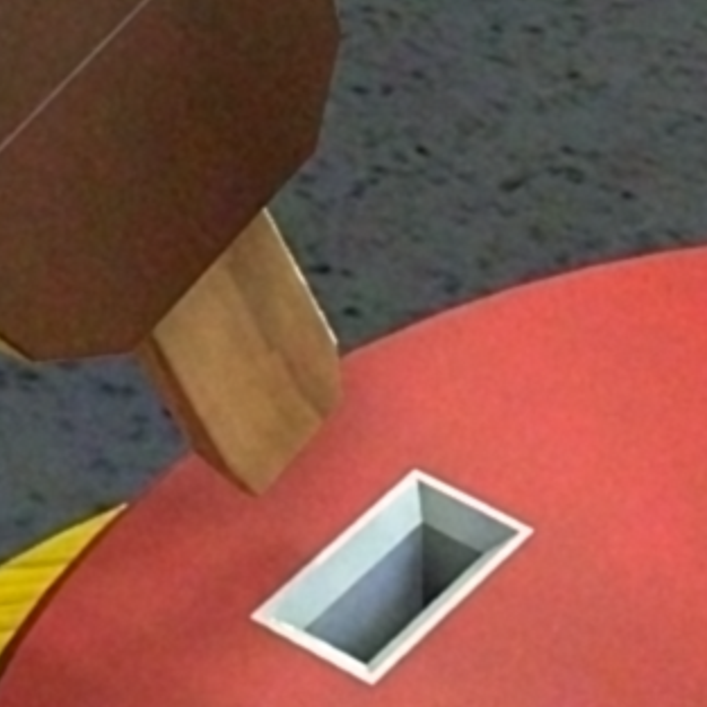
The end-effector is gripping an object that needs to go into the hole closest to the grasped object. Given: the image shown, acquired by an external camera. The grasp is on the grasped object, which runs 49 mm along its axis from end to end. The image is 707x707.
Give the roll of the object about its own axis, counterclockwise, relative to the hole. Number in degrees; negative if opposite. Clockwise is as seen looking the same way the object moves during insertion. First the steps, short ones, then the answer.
Across its bottom, its midline runs from (246, 502) to (341, 392)
Matched to the hole, that would run from (249, 503) to (338, 391)
So it's rolled about 3° clockwise
=> -3

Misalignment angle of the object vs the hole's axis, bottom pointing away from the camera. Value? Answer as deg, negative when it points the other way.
4

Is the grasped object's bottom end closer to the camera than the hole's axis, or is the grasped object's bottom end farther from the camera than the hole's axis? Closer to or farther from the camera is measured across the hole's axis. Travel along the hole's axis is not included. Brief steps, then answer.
Bottom at (294, 446), hole at (394, 572)
Gap along the axis ≈ 6.2 mm
Pushed straight in, it lands at (297, 533)
Its miss has a component of 42.9 px farther from the camera
Scale that way ≈ 13.22 px/mm
Offset = 42.9 / 13.22 = 3.2 mm
=> farther
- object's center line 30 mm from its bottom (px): (51, 19)
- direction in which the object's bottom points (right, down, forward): [0.31, 0.70, 0.64]
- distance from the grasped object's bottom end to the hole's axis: 6.0 mm
